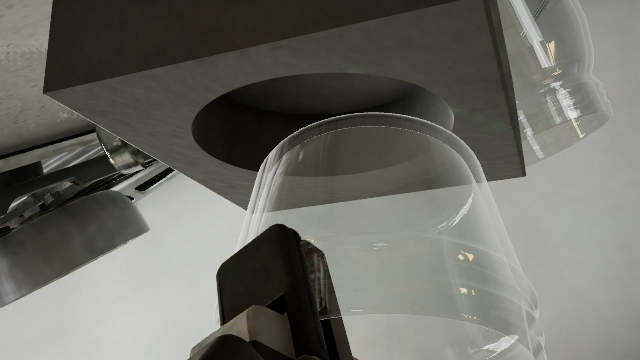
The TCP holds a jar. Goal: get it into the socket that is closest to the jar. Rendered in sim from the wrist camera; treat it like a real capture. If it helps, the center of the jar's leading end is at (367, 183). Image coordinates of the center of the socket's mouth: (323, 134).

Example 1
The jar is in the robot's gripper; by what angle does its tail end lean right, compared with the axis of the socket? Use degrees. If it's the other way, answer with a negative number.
-1
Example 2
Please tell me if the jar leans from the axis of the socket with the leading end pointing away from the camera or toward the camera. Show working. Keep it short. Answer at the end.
If it were straight, the jar would be seen about 72° from end-on
It's seen about 53° from end-on
Its tail end leans 72 - 53 = 19° toward the camera, so its leading end points away from the camera
Answer: away
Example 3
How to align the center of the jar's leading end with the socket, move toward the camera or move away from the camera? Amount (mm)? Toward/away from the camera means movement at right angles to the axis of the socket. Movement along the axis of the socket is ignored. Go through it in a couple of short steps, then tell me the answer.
Leading end at (367, 183), socket at (323, 134)
Gap along the axis ≈ 14.7 mm
Pushed straight in, it lands at (364, 138)
Its miss has a component of 6.9 px away from the camera
Scale that way ≈ 1.24 px/mm
Offset = 6.9 / 1.24 = 5.6 mm
Answer: toward, 5.6 mm
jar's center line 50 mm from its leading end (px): (375, 335)
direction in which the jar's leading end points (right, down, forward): [0.00, -0.79, 0.61]
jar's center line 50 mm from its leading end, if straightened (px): (378, 350)
